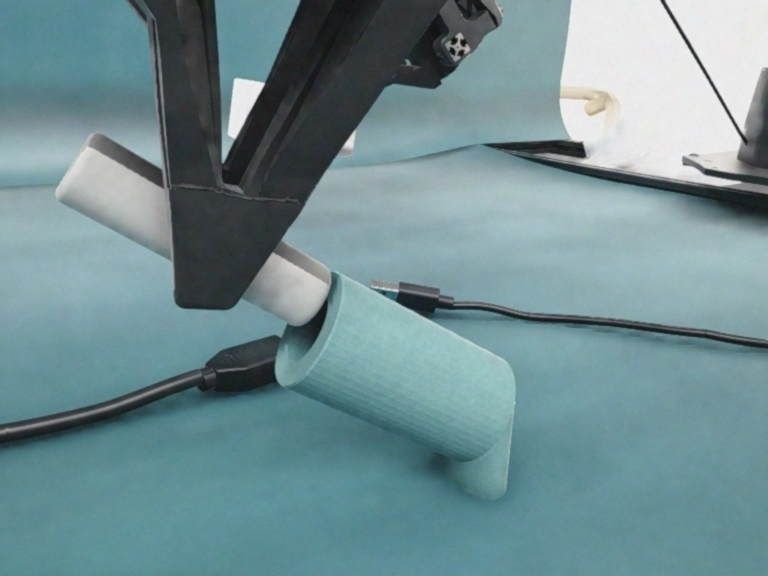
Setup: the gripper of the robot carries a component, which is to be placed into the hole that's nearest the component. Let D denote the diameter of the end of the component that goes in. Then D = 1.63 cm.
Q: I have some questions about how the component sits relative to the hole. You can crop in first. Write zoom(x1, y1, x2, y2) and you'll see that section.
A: zoom(60, 100, 400, 440)
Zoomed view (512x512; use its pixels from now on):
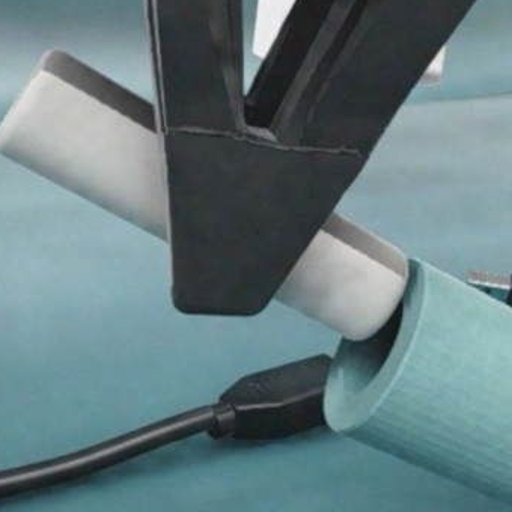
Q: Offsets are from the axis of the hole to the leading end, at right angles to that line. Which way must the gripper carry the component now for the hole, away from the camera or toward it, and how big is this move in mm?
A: Toward the camera, 1 mm.
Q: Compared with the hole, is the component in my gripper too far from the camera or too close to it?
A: It's too far from the camera.
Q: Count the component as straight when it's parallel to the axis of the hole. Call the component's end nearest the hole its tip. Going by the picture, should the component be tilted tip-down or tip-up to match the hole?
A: tip-up
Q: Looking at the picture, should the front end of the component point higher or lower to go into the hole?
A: higher
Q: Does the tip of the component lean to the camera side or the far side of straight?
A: It leans to the far side, by 2°.
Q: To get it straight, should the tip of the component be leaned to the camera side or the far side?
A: Lean it 2° to the camera side.
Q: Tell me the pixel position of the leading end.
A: (382, 299)
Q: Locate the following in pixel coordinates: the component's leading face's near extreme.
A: (400, 306)
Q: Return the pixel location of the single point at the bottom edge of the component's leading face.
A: (357, 343)
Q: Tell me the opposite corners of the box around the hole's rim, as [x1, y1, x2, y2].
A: [343, 291, 403, 394]
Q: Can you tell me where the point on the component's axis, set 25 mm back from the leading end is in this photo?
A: (243, 220)
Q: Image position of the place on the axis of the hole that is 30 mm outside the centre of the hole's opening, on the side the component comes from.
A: (195, 257)
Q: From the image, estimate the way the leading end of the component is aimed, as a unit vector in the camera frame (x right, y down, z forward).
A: [0.77, 0.46, 0.44]
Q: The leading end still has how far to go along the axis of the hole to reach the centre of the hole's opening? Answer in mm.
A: 1 mm
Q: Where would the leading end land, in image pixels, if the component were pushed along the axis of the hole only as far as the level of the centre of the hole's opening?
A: (389, 302)
